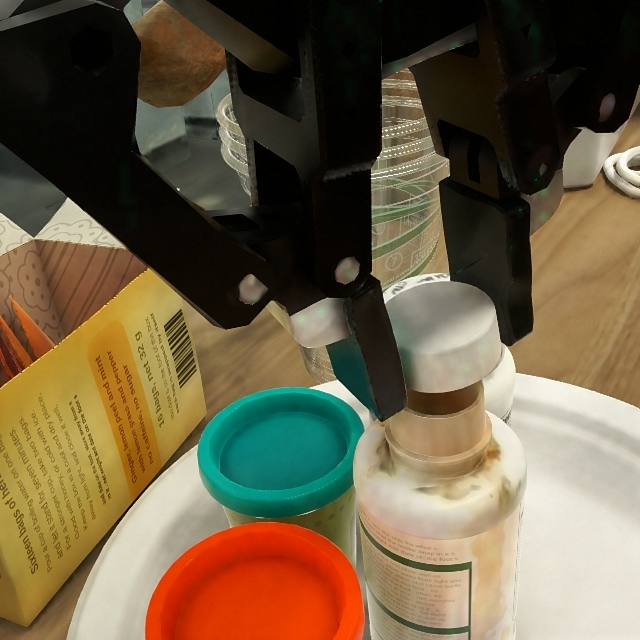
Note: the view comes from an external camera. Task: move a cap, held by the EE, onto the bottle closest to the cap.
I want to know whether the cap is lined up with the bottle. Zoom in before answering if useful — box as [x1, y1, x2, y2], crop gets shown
[340, 280, 530, 470]
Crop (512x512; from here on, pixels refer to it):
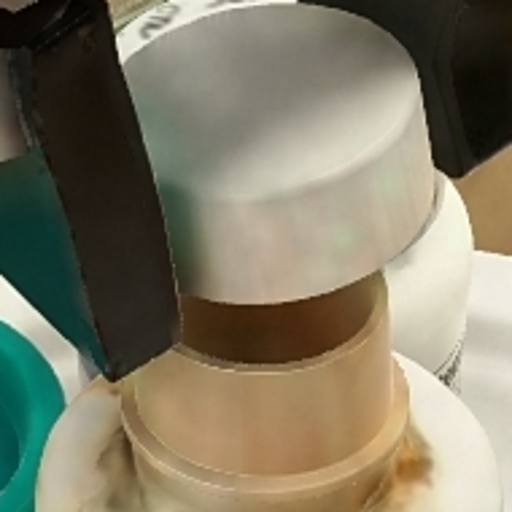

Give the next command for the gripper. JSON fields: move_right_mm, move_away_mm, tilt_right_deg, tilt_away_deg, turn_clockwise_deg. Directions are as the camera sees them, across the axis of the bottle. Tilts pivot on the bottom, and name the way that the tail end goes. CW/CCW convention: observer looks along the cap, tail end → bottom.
{"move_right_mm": -0.8, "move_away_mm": -2.8, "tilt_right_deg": 7, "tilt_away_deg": 5, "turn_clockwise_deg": 0}

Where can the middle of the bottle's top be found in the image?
[261, 291]

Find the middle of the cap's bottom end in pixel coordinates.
[271, 198]

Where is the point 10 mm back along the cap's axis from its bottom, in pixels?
[255, 104]

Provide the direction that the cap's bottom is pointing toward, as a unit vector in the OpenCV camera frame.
[0.22, 0.79, 0.57]

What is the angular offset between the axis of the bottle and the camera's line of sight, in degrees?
52.6°

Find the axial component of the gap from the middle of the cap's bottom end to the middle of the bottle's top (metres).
0.0078 m

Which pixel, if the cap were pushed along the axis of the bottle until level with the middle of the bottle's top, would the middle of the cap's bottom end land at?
[271, 272]
